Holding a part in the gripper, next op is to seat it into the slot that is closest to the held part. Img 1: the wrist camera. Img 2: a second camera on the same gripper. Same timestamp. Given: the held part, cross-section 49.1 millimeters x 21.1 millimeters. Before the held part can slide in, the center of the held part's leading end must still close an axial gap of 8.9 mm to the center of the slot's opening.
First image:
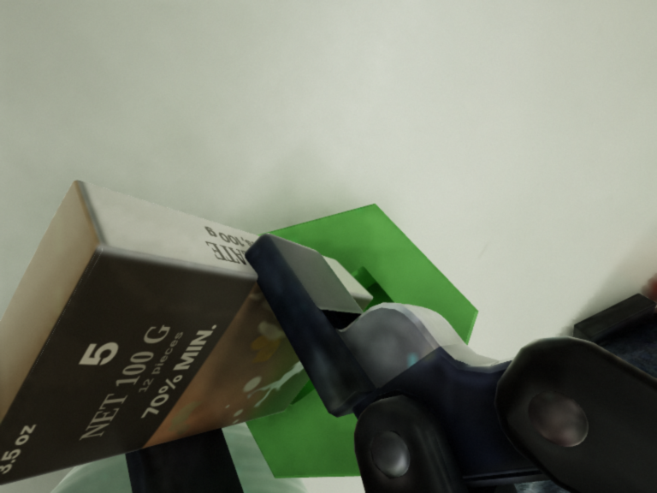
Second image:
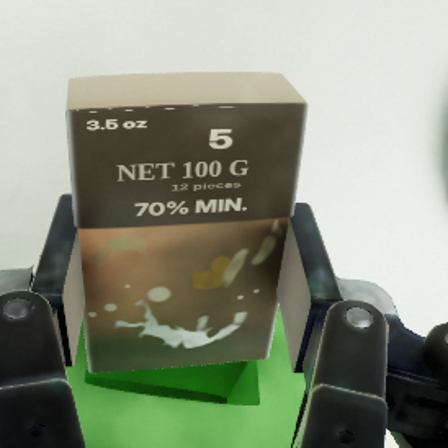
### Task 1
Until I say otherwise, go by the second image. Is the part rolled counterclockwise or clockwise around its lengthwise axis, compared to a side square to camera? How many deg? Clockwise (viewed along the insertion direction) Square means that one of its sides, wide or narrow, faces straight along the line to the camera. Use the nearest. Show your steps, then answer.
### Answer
Across its leading end, its midline runs from (87, 347) to (260, 334)
Square to the camera, that would run from (88, 337) to (262, 344)
So it's rolled about 9° counterclockwise
Answer: counterclockwise, 9°
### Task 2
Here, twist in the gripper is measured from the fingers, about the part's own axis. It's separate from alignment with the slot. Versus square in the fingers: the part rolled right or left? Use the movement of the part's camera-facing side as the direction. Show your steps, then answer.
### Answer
Across its leading end, its midline runs from (87, 347) to (260, 334)
Square in the fingers, that would run from (88, 339) to (262, 342)
So it's rolled about 8° right
Answer: right
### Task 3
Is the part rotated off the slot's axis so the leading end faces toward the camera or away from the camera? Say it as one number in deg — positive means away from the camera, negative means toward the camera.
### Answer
-5
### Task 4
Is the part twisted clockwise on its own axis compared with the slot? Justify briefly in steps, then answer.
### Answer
Across its leading end, its midline runs from (87, 347) to (260, 334)
Matched to the slot, that would run from (88, 339) to (262, 342)
So it's rolled about 8° counterclockwise
Answer: no
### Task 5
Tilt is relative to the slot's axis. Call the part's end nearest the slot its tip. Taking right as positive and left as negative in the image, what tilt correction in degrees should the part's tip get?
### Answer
-13°
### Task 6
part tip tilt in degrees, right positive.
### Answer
13
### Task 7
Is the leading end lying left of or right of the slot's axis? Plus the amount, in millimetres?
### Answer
left, 2.4 mm
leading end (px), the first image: (309, 334)
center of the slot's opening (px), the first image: (326, 334)
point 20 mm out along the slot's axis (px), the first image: (302, 335)
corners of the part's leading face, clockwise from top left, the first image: (334, 257), (375, 297), (284, 412), (255, 364)
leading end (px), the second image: (175, 341)
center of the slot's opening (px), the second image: (175, 364)
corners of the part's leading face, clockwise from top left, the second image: (86, 322), (252, 310), (269, 360), (88, 374)
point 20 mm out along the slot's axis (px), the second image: (192, 324)
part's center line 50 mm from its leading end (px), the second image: (181, 185)
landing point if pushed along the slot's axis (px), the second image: (168, 359)
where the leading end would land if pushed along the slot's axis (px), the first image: (319, 334)
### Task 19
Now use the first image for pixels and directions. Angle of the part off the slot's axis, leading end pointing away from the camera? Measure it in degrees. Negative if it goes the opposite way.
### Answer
-14
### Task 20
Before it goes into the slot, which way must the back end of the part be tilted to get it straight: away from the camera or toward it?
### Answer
The back end must be tilted 14° toward the camera.
